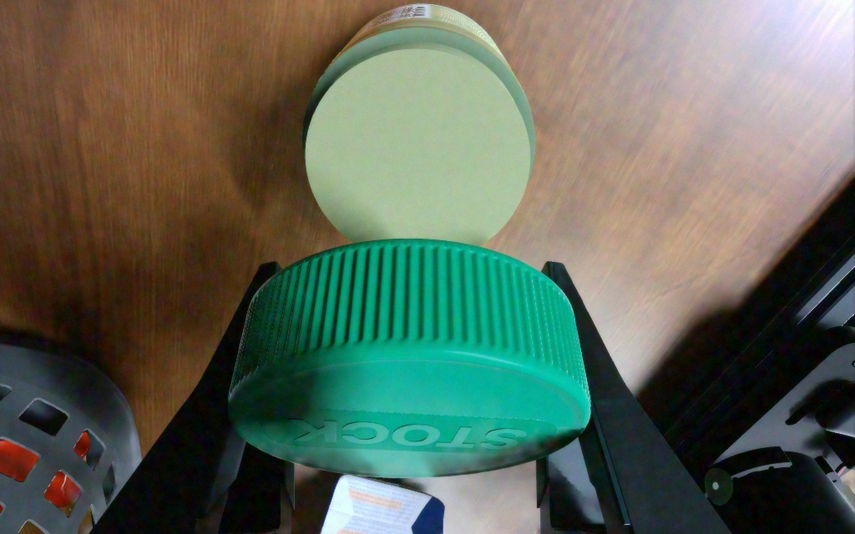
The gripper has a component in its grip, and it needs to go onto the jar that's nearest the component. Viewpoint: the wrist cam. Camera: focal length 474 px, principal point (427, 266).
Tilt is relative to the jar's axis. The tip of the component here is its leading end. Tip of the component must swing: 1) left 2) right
2
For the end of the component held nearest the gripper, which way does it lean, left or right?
right
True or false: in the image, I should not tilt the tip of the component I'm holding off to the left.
True
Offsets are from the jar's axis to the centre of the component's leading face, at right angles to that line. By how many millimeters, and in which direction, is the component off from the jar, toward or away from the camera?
20.5 mm away from the camera
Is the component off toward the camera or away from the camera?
away from the camera
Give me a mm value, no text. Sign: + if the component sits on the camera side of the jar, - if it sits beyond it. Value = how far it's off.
-20.5
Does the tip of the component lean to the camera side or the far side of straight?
It leans to the camera side, by 18°.
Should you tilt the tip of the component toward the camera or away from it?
away
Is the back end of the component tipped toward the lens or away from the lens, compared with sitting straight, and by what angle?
Away from the lens, 18°
